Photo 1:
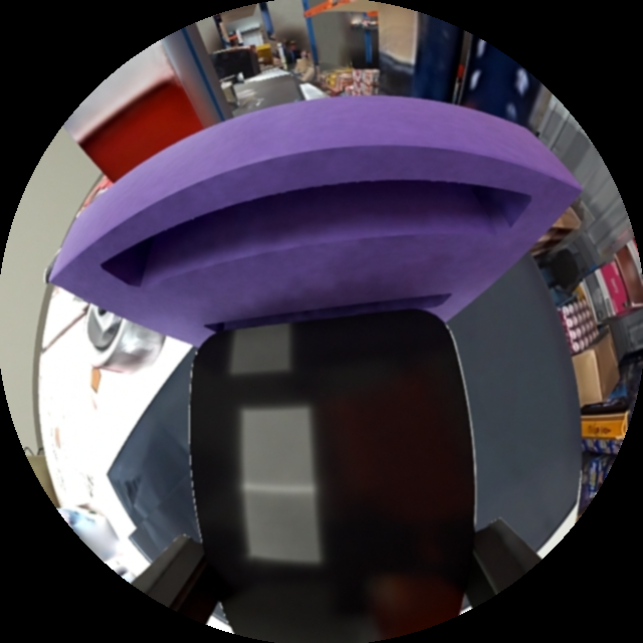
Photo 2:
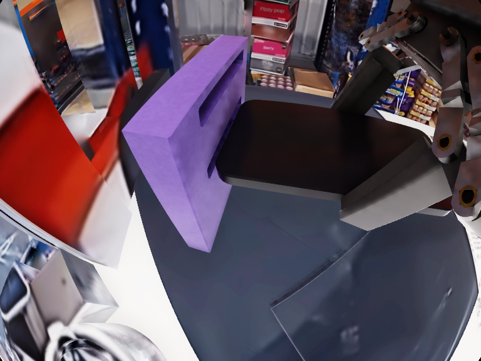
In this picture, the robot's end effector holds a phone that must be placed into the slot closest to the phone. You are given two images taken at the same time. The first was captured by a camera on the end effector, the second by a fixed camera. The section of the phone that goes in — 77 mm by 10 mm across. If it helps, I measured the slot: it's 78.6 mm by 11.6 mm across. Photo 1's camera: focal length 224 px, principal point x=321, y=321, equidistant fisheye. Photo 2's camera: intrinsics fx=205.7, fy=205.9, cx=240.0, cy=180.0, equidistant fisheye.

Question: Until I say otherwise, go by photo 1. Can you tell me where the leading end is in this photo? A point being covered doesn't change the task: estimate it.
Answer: x=315, y=323
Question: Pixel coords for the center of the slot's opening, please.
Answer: x=325, y=315
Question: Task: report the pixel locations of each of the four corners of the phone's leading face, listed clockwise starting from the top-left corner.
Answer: x=210, y=329, x=425, y=303, x=417, y=317, x=225, y=339
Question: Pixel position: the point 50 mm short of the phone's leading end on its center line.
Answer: x=328, y=502
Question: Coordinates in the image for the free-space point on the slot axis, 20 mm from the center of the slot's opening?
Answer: x=332, y=382
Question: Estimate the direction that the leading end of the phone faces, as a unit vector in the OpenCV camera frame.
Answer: [-0.07, -0.90, 0.42]
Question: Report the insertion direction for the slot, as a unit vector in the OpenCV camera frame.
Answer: [-0.09, -0.95, 0.31]
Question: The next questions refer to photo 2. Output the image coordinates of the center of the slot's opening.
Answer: x=227, y=130
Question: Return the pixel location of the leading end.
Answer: x=229, y=133
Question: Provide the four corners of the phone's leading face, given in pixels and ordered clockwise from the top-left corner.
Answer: x=241, y=102, x=242, y=112, x=215, y=174, x=212, y=163
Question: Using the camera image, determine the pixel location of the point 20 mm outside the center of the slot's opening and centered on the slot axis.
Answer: x=255, y=136
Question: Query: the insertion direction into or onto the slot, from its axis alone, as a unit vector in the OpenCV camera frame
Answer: [-0.97, -0.22, 0.11]
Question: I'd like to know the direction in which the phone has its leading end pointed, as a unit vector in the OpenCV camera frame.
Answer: [-0.96, -0.15, 0.22]
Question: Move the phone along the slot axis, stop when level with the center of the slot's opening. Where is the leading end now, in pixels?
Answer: x=226, y=132
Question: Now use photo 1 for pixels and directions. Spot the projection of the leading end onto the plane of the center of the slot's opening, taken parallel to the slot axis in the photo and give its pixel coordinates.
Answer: x=314, y=314
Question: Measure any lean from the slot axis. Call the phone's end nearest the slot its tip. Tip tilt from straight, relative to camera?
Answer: 7° away from the camera.
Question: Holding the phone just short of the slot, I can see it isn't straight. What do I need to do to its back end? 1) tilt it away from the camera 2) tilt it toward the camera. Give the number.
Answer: 1
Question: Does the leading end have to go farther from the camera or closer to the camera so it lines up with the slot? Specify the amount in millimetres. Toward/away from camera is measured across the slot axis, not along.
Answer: Farther, 1 mm
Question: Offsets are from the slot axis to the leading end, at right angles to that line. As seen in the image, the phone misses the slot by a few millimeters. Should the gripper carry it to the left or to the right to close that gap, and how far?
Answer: To the right, 3 mm
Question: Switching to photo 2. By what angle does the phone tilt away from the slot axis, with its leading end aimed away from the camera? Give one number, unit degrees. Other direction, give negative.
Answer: 5
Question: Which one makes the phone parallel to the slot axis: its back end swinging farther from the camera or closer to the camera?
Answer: Farther
